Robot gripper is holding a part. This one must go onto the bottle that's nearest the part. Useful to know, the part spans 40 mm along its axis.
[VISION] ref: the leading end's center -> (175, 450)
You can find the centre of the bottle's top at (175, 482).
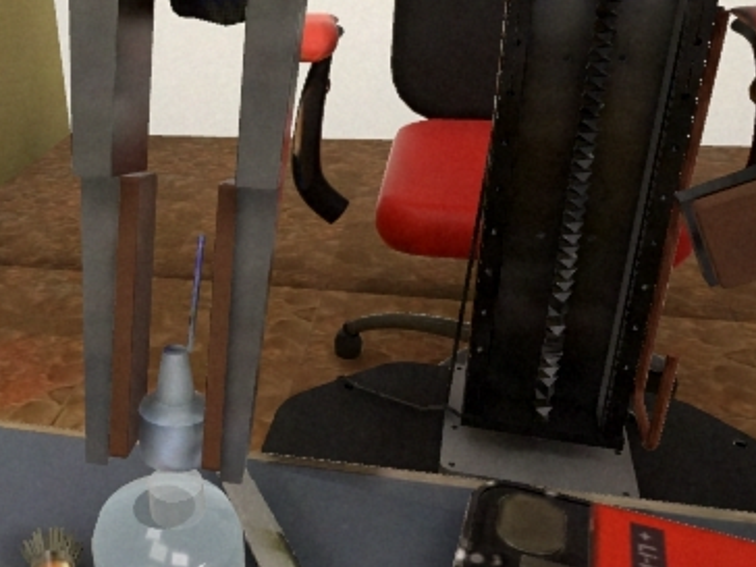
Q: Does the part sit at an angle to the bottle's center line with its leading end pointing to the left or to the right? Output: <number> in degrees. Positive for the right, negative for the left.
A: -4
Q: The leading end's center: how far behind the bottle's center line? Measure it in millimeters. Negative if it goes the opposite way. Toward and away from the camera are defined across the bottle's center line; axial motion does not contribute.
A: 4.2
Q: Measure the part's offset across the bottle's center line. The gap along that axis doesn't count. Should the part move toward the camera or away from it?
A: toward
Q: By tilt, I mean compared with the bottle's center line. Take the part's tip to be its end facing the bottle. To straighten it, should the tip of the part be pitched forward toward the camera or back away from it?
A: The tip should be pitched back away from the camera.
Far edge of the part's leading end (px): (173, 430)
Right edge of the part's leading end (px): (212, 449)
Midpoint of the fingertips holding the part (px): (171, 449)
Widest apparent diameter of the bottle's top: 56 px
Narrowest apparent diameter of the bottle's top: 38 px
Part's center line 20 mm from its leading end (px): (175, 348)
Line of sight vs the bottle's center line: 49°
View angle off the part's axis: 56°
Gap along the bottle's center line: 3.4 mm
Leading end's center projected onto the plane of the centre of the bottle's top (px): (176, 465)
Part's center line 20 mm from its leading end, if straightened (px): (167, 354)
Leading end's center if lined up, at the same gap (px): (174, 466)
